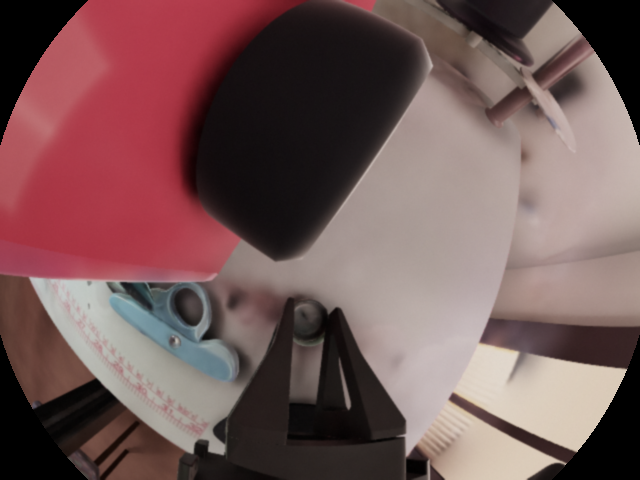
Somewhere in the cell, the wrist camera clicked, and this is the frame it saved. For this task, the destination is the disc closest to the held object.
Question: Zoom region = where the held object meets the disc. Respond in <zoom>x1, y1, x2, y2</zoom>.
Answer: <zoom>250, 290, 350, 390</zoom>
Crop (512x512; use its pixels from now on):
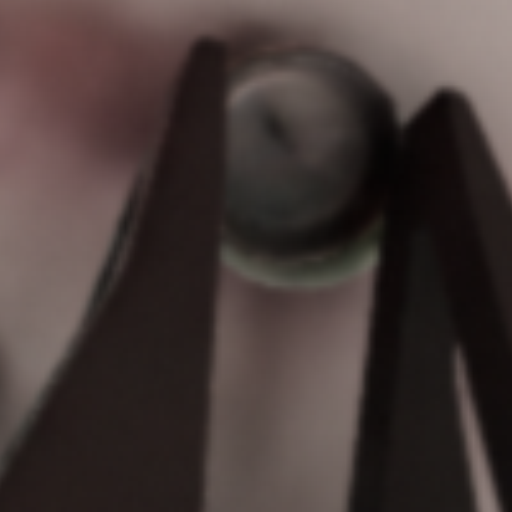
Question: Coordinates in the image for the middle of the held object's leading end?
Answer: [290, 152]
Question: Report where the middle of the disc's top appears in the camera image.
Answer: [304, 177]
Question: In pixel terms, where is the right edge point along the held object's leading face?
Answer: [398, 147]
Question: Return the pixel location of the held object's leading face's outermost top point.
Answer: [292, 43]
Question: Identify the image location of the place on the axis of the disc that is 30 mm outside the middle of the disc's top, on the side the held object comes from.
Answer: [338, 236]
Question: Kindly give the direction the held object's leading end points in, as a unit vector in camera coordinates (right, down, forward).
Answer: [-0.25, 0.09, 0.96]
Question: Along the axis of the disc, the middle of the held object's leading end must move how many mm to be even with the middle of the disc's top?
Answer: Hard to tell from nearly end-on: probably 0 to 8 mm. A side view would help.
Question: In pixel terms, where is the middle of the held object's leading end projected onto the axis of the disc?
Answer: [307, 183]
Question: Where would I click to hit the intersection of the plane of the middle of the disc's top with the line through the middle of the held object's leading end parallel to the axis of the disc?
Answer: [287, 146]
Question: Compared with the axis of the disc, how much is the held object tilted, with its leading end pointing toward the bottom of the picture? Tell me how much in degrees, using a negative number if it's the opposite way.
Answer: -4
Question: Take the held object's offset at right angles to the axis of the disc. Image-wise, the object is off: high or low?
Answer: High
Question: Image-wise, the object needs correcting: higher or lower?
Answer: Lower
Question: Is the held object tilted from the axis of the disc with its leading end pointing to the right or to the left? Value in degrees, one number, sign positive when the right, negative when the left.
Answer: -5
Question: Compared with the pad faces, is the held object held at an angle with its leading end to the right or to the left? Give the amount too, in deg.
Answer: Can't tell exactly from this view: probably between 6 degrees left and 42 degrees right. A closer look or another angle would help.
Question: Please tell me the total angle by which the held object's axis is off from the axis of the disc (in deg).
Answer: 7
